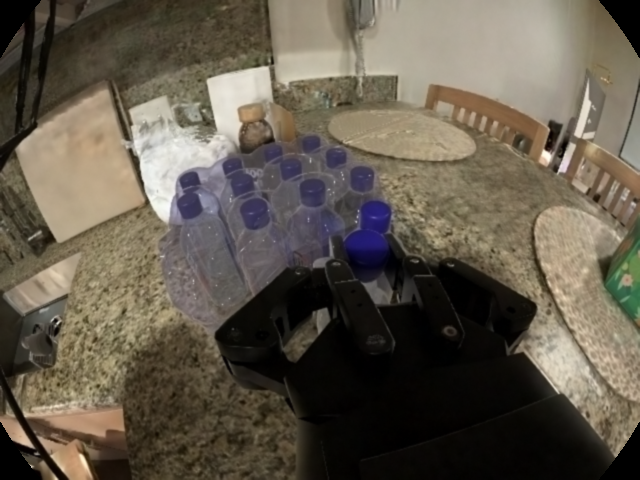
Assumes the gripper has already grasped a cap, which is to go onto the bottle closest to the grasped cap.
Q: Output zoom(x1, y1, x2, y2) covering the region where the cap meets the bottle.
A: zoom(300, 220, 400, 320)
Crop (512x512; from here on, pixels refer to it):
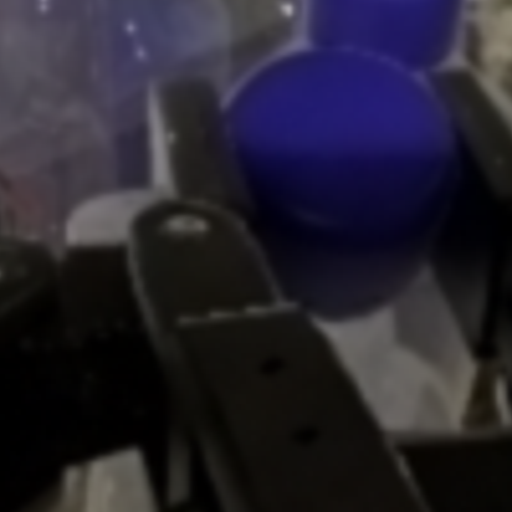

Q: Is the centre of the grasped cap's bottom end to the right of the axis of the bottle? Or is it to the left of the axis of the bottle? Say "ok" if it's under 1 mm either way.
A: ok

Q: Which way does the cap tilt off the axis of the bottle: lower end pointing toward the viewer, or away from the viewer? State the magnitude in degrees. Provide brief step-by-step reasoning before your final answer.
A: If it were straight, the cap would be seen about 42° from end-on
It's seen about 33° from end-on
Its back end leans 42 - 33 = 9° toward the viewer, so its lower end points away from the viewer
Answer: Away, 9°

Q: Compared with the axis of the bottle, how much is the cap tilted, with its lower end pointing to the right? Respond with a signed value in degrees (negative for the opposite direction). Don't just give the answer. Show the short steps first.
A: Lower end at (320, 223)
20 mm back along its center line: (344, 132)
If it were straight, that would be at (331, 111)
The difference has a component of 14.4 px to the right
At about 8.47 px/mm, that's 14.4 / 8.47 = 1.7 mm
Its back end leans asin(1.7 / 20) = 5° that way, so its lower end points to the left
Answer: -5

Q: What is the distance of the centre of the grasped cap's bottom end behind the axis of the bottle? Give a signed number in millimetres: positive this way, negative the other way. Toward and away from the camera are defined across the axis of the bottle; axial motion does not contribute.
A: +5.3

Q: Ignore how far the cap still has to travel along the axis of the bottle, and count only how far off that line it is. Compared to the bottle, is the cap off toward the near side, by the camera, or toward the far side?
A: Toward the far side, 5.3 mm.
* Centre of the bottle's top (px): (309, 307)
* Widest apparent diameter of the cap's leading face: 225 px
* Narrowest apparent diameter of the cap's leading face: 188 px
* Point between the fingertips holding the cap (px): (308, 145)
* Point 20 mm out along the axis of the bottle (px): (320, 205)
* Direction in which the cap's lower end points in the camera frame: [0.00, 0.61, 0.80]
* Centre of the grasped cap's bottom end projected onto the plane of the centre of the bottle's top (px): (314, 276)
